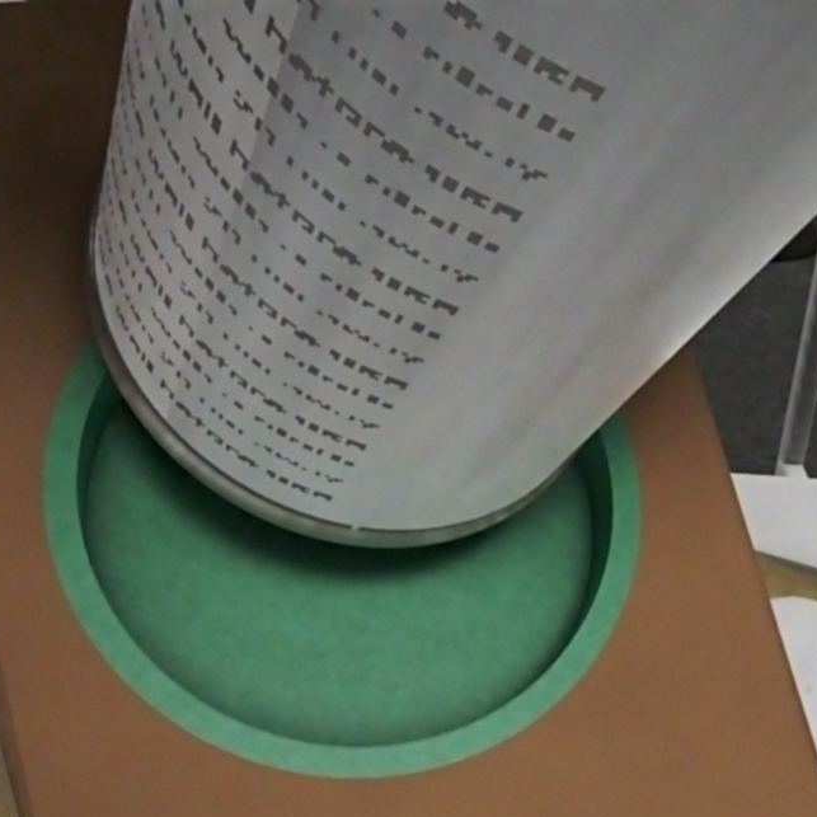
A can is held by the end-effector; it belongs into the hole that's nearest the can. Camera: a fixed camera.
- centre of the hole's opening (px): [358, 487]
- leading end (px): [363, 299]
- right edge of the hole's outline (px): [610, 541]
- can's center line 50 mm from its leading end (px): [490, 59]
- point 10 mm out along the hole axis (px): [364, 458]
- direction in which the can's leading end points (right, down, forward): [-0.41, 0.24, 0.88]
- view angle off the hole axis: 21°
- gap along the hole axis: 0.008 m
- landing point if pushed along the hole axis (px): [358, 325]
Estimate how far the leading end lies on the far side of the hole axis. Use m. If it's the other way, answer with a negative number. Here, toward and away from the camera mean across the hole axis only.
0.022
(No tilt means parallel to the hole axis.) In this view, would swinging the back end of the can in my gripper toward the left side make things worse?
No
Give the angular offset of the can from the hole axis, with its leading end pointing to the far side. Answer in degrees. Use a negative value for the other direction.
-3
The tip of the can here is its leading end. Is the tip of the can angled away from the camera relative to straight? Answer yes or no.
no
